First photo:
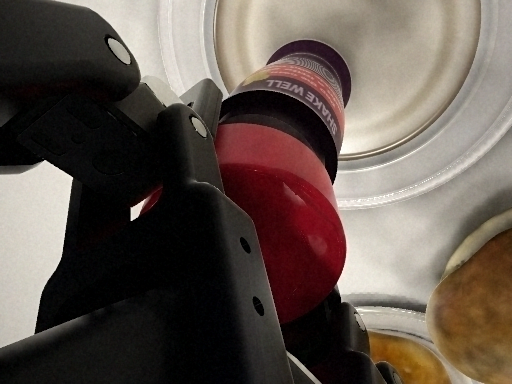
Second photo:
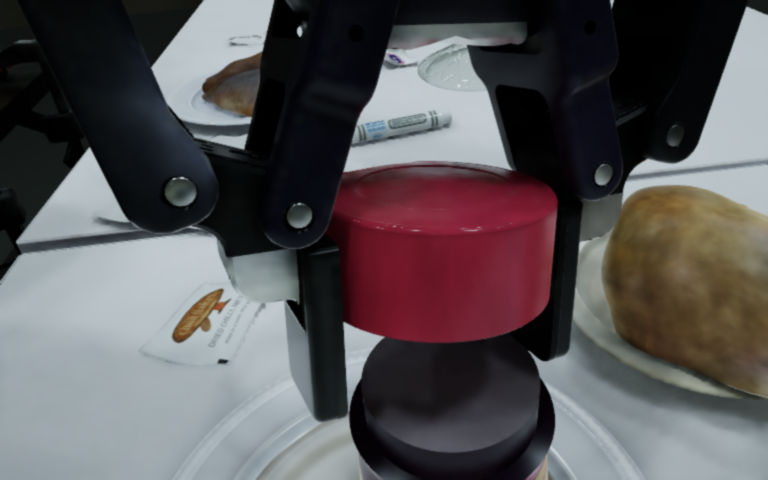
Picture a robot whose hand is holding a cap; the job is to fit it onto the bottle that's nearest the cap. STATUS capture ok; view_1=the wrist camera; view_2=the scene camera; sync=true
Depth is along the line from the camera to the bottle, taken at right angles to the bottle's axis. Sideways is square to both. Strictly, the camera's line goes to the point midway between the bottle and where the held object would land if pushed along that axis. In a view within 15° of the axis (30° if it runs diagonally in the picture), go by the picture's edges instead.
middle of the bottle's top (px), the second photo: [449, 375]
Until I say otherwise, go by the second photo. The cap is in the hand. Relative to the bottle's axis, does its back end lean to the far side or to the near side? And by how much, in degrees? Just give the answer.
14° to the far side
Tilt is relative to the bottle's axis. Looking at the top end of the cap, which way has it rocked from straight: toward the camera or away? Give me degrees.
Away from the camera, 14°
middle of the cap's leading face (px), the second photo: [431, 283]
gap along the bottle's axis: 0.0257 m
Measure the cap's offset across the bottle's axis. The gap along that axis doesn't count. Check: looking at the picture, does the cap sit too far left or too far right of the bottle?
Too far left
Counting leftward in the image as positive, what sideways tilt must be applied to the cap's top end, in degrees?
4°
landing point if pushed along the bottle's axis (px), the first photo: [264, 166]
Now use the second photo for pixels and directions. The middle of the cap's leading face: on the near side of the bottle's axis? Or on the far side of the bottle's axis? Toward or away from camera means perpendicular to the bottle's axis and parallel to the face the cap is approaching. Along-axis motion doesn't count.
far side
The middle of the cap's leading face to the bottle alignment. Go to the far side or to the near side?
near side
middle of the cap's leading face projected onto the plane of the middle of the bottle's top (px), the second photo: [435, 366]
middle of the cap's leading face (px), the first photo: [242, 207]
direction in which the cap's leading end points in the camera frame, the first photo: [0.01, -0.52, 0.85]
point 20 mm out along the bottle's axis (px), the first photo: [240, 206]
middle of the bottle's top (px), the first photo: [257, 175]
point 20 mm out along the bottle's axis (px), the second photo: [447, 312]
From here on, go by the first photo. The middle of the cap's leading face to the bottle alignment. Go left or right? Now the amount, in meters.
0.0008 m left
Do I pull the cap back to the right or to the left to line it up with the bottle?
left
